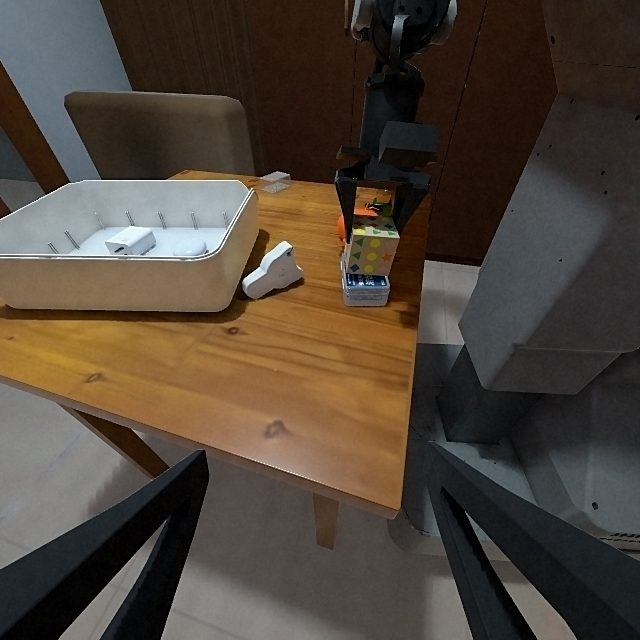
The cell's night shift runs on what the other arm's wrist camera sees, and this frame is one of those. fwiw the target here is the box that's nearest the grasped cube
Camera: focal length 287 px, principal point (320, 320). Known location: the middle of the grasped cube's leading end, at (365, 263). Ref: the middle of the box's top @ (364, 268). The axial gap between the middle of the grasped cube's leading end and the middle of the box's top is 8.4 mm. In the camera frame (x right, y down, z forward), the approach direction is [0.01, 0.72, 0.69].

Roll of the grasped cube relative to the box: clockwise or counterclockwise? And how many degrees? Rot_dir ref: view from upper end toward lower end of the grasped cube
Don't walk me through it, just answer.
0 deg
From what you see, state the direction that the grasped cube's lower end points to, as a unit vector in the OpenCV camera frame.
[-0.08, 0.71, 0.70]
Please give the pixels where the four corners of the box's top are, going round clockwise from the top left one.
(341, 251), (380, 251), (391, 288), (345, 288)
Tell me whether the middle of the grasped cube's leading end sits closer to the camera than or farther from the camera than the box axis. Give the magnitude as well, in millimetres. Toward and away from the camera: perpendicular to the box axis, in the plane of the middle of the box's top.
Unclear from this view: somewhere between 1.0 mm closer and 9.0 mm farther. A closer look or another angle would help.
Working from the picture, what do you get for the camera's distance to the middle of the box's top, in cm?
40.8 cm
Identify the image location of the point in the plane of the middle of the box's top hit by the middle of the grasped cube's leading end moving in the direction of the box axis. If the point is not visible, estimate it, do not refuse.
(364, 268)
